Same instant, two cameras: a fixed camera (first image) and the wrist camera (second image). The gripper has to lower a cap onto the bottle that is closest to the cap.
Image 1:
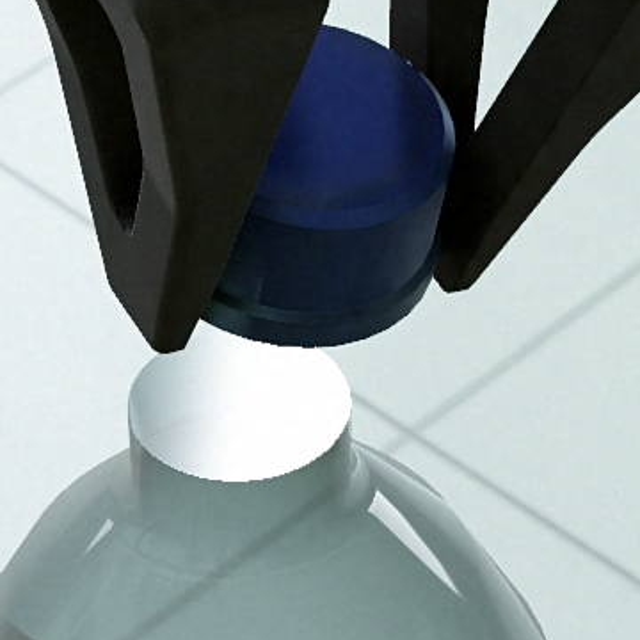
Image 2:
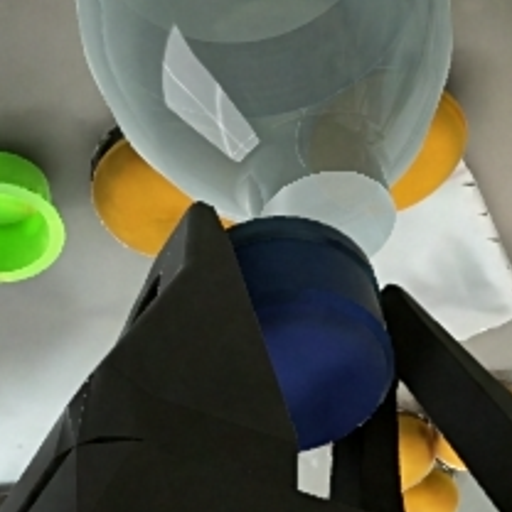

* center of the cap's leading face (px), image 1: [285, 236]
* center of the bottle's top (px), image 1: [239, 403]
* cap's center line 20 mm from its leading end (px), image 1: [312, 114]
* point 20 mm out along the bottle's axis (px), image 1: [234, 276]
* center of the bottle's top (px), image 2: [326, 226]
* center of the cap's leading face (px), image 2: [275, 304]
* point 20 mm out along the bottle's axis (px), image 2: [348, 306]
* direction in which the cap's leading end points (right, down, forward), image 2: [-0.14, -0.56, 0.82]
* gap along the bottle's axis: 16.6 mm
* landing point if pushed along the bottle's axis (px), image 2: [261, 238]
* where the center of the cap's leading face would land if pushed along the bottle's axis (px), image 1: [288, 341]

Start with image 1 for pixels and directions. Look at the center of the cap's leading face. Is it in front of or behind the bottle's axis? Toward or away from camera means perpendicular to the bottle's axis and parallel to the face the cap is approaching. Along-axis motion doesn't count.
behind

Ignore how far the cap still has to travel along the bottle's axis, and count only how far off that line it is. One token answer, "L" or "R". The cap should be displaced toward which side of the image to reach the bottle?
L

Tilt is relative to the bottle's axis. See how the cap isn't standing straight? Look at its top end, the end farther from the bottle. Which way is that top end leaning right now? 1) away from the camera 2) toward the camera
2

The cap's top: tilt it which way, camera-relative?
Away from the camera.

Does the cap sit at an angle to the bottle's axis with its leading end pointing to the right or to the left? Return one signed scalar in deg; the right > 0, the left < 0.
-10

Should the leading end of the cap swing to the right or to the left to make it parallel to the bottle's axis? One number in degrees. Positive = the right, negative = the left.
10

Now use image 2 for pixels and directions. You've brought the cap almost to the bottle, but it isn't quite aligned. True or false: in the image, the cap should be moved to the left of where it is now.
False

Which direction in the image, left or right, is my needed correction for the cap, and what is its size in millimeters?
Right, 12.0 mm
